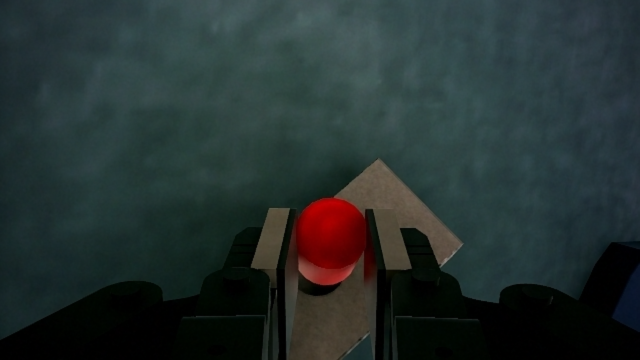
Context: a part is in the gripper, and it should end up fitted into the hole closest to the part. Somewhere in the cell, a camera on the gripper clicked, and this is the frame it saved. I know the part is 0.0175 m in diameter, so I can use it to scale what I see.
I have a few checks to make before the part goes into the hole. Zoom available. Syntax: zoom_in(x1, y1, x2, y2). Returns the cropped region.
zoom_in(260, 190, 410, 340)
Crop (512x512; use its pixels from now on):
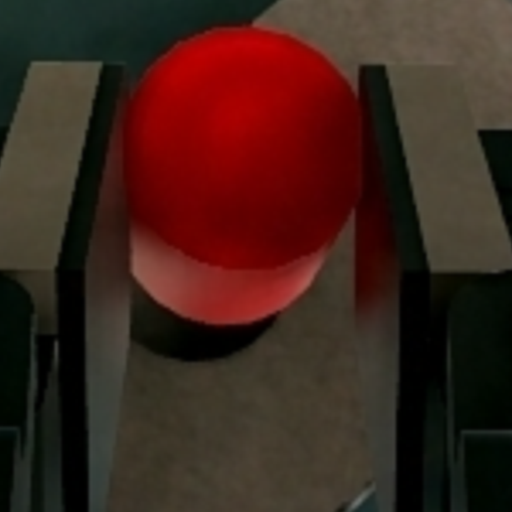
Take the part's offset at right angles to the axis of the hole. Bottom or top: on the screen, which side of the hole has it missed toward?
bottom
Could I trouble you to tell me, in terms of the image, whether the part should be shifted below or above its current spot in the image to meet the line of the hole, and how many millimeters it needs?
Above, 0.9 mm
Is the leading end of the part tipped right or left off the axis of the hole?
left
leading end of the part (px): (223, 220)
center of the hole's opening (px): (195, 263)
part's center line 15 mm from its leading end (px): (234, 183)
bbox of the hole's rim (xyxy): [97, 167, 292, 361]
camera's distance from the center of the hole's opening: 20.6 cm
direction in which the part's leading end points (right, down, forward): [-0.05, 0.30, 0.95]
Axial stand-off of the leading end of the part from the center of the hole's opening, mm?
Hard to tell when looking along the axis: about 7 to 29 mm. A look from the side would settle it.
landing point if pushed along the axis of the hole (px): (225, 272)
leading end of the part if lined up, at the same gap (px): (189, 209)
